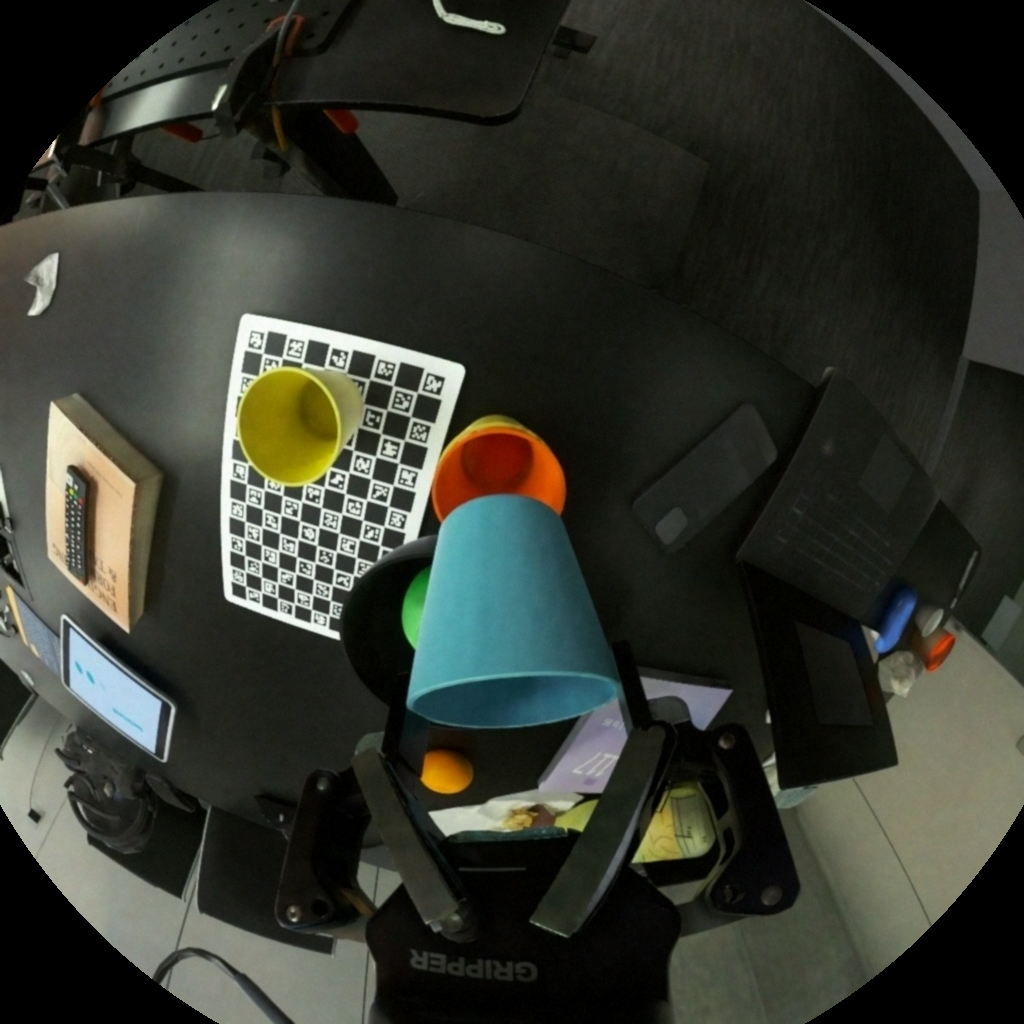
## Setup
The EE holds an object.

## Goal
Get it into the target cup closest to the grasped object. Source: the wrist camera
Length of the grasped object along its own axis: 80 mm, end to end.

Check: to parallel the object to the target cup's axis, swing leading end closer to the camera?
No
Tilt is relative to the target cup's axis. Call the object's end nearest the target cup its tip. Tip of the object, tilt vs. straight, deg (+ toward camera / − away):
24°
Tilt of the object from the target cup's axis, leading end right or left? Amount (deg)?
Left, 1°
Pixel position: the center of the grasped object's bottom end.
[501, 534]
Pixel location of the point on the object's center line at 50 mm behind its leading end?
[509, 633]
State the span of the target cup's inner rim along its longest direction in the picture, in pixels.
125 px
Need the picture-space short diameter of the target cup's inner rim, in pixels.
115 px
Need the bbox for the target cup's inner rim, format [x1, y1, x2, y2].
[436, 433, 561, 549]
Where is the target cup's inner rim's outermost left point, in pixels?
[436, 498]
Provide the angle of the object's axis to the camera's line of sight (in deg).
52°
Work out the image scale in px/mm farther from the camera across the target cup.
1.6
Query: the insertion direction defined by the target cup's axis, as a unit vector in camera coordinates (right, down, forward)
[-0.05, -0.41, 0.91]
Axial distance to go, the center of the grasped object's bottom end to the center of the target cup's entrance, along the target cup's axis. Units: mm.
50 mm
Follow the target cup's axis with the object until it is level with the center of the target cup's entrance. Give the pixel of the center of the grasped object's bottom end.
[499, 494]
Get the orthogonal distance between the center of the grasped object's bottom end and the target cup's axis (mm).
0 mm
